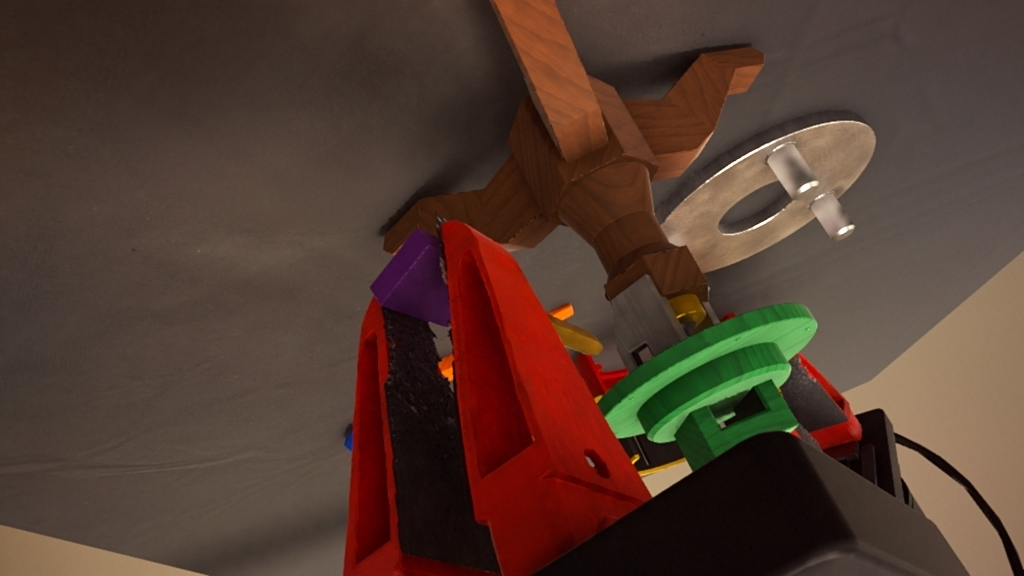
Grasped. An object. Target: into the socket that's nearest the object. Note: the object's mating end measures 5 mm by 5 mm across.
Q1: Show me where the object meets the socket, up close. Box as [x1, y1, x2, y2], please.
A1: [550, 270, 700, 420]
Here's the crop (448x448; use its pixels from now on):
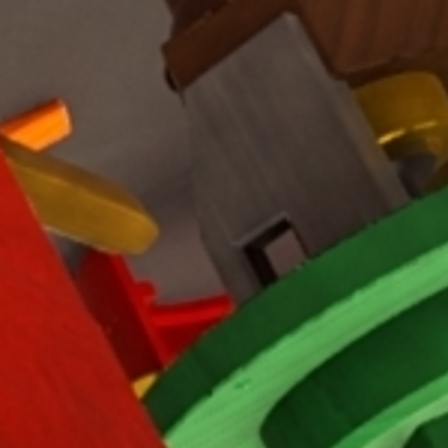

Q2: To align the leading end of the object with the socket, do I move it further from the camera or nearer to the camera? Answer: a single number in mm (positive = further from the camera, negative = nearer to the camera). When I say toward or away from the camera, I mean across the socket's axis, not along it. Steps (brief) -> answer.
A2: Leading end at (138, 228), socket at (274, 257)
Gap along the axis ≈ 23.6 mm
Pushed straight in, it lands at (278, 232)
Its miss has a component of 4.6 px nearer to the camera
Scale that way ≈ 8.93 px/mm
Offset = 4.6 / 8.93 = 0.5 mm
Final answer: +0.5

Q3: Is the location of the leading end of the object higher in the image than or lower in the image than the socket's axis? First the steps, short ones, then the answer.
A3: Leading end at (138, 228), socket at (274, 257)
Gap along the axis ≈ 23.6 mm
Pushed straight in, it lands at (278, 232)
Its miss has a component of 25.1 px toward the top of the picture
Scale that way ≈ 10.36 px/mm
Offset = 25.1 / 10.36 = 2.4 mm
Final answer: higher

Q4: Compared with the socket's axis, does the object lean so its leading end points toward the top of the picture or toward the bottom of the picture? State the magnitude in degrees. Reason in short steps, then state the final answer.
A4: Leading end at (138, 228)
10 mm back along its center line: (77, 203)
If it were straight, that would be at (71, 226)
The difference has a component of 22.6 px toward the top of the picture
At about 11.66 px/mm, that's 22.6 / 11.66 = 1.9 mm
Its back end leans asin(1.9 / 10) = 11° that way, so its leading end points toward the bottom of the picture
Final answer: 11 degrees down

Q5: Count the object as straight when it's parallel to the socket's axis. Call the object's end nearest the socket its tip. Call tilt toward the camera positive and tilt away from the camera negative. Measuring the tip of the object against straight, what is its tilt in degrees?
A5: -3°

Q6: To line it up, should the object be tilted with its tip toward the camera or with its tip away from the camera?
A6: Tilt it 3° with its tip toward the camera.

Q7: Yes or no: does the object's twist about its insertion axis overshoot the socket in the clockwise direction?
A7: No

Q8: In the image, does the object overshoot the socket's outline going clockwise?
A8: No.
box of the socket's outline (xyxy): [238, 216, 310, 299]
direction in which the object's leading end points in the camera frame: [0.60, 0.27, 0.75]
